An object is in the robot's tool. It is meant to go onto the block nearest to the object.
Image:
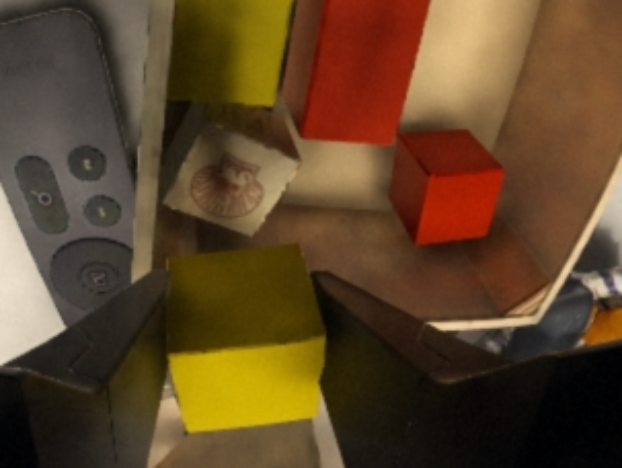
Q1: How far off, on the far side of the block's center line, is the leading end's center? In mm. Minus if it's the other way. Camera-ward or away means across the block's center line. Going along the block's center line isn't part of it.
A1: 9
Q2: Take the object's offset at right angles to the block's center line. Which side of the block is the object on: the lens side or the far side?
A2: the far side
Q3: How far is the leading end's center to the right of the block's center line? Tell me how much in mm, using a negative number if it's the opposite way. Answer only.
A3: -3
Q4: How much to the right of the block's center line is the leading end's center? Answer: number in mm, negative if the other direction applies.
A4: -3
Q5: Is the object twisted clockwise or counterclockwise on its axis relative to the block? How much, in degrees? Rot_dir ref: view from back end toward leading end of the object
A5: counterclockwise, 31°
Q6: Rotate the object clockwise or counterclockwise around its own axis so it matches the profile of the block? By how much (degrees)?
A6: clockwise, 31°
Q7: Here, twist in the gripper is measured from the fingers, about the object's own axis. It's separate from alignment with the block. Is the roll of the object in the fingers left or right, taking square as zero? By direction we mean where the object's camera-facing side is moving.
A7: left
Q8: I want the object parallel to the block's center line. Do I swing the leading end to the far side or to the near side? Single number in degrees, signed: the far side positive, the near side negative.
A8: 1
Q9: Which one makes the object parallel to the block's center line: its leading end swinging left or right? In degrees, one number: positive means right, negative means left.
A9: 1
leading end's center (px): (236, 295)
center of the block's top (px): (231, 184)
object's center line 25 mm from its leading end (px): (249, 382)
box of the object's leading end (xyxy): [166, 241, 299, 340]
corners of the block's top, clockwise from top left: (206, 120), (304, 161), (253, 239), (160, 205)
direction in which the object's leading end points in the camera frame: [-0.07, -0.52, 0.85]
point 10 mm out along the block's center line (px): (235, 205)
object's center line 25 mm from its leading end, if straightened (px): (248, 382)
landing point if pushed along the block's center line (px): (225, 211)
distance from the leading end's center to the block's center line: 9 mm
